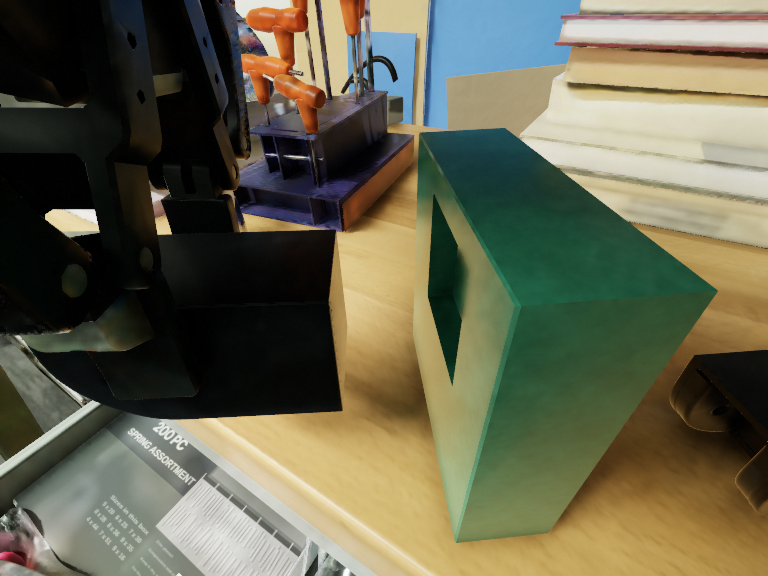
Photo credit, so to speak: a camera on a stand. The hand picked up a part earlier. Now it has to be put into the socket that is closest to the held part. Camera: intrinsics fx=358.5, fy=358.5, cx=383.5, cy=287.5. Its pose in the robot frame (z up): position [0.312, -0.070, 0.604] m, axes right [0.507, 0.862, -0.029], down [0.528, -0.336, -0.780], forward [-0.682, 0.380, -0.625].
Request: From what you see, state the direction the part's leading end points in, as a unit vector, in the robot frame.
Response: [0.46, 0.89, 0.00]
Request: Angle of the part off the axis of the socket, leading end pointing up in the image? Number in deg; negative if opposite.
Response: -1
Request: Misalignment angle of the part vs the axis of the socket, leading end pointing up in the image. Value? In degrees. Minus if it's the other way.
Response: -1
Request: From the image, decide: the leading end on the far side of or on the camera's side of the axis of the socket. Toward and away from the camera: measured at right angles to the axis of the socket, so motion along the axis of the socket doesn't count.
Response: Far side
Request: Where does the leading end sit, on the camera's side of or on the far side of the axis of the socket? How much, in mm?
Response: Far side, 6.3 mm
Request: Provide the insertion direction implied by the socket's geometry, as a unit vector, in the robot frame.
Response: [0.43, 0.90, 0.00]
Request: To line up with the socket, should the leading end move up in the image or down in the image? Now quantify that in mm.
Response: Up, 7.1 mm
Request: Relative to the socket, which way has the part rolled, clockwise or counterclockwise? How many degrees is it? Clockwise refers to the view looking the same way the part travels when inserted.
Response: Counterclockwise, 4 degrees
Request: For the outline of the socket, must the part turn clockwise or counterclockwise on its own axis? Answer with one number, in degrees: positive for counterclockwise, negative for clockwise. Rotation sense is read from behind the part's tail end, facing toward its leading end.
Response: -4
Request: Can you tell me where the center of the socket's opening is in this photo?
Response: [442, 287]
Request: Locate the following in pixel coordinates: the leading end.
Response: [340, 316]
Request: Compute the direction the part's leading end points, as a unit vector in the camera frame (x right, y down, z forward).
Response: [1.00, -0.06, 0.03]
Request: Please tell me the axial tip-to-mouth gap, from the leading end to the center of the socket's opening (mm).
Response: 34.4 mm
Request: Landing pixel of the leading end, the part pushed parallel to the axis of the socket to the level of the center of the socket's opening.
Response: [440, 308]
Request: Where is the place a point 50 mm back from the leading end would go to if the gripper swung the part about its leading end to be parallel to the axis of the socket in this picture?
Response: [190, 327]
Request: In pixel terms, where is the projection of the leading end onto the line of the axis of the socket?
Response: [337, 294]
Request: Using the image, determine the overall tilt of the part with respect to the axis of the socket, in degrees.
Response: 1 degree
